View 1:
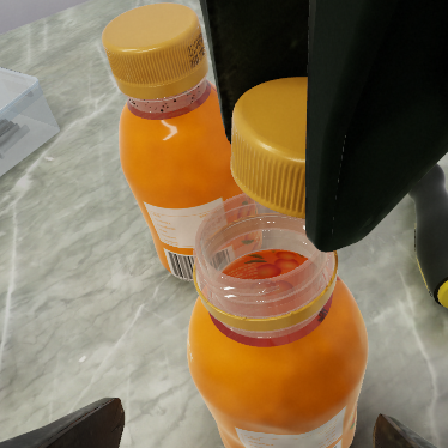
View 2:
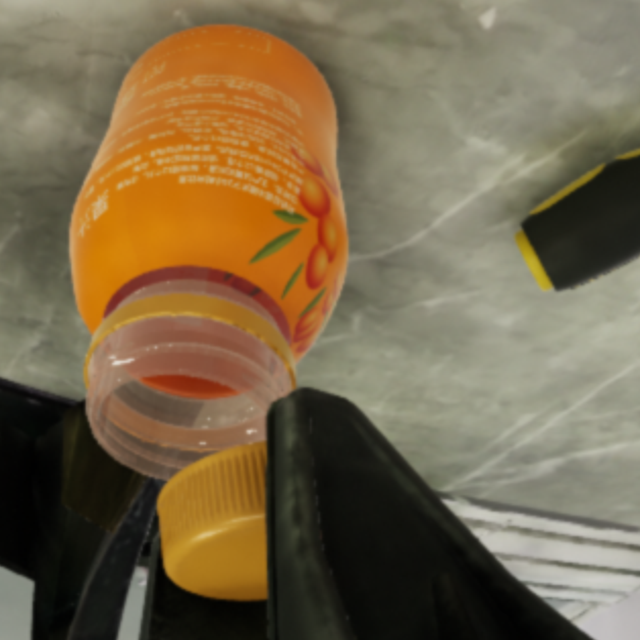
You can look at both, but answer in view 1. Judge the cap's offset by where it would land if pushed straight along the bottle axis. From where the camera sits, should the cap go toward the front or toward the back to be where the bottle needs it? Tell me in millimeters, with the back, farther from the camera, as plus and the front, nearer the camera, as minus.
-9 mm
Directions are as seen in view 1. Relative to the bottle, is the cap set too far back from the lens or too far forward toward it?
Too far back from the lens, 9 mm.
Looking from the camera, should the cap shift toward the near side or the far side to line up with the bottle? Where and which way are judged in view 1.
Near side
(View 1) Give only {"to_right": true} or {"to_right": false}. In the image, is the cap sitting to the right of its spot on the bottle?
{"to_right": true}
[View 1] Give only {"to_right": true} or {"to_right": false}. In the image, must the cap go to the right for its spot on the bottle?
{"to_right": false}
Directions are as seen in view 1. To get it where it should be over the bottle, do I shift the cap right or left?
left
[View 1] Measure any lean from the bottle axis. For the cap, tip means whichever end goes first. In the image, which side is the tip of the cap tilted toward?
Left
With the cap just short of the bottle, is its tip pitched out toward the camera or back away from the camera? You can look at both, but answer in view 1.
Out toward the camera
